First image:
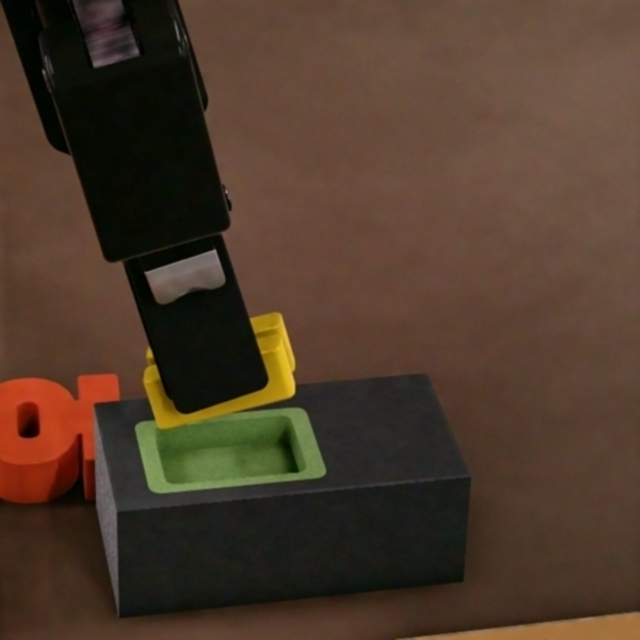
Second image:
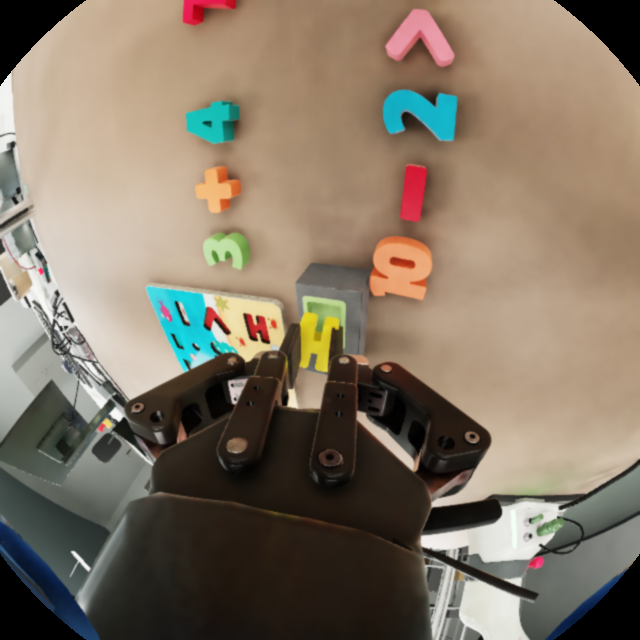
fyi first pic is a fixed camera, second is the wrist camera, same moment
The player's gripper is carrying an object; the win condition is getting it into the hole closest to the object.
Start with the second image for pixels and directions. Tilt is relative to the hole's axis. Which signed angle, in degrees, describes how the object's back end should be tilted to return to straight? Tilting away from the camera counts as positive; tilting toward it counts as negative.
+18°
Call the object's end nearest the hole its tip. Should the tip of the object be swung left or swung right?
It should be swung right.
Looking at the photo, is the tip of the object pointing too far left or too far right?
It's pointing too far left.
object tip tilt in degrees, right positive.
-6
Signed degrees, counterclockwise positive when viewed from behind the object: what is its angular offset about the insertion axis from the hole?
-9
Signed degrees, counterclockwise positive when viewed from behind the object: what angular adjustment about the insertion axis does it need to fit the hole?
+9
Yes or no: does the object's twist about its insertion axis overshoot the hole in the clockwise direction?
Yes
